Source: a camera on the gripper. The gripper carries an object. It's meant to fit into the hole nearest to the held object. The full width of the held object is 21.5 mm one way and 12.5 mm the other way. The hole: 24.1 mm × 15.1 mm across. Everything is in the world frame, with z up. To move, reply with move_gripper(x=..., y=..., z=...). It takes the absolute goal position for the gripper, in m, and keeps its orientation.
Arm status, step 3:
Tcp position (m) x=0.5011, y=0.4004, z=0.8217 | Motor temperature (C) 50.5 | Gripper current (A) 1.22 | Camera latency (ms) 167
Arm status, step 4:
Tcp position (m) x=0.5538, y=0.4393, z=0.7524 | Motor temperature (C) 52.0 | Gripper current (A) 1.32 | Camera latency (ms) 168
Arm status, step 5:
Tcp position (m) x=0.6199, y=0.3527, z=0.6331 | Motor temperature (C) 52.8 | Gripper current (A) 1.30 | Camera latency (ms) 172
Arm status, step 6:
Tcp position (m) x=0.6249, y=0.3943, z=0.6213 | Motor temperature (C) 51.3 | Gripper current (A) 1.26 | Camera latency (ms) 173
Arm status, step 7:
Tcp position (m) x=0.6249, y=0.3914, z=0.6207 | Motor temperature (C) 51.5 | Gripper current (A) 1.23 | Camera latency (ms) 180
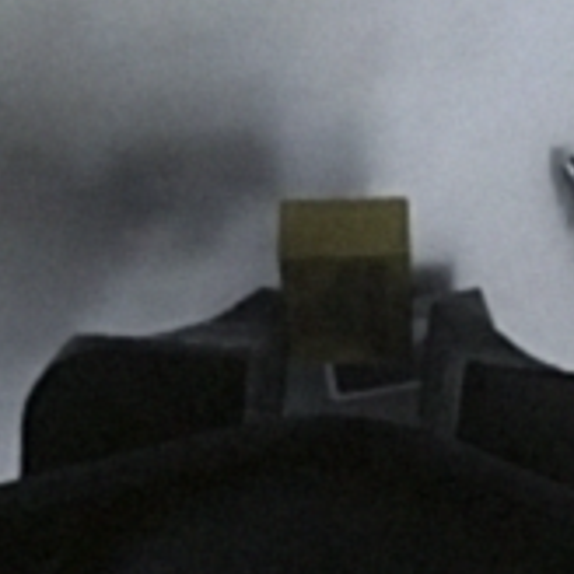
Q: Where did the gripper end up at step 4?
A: x=0.5538, y=0.4393, z=0.7524
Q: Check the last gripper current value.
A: 1.23 A
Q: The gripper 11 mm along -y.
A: move_gripper(x=0.6249, y=0.3804, z=0.6207)
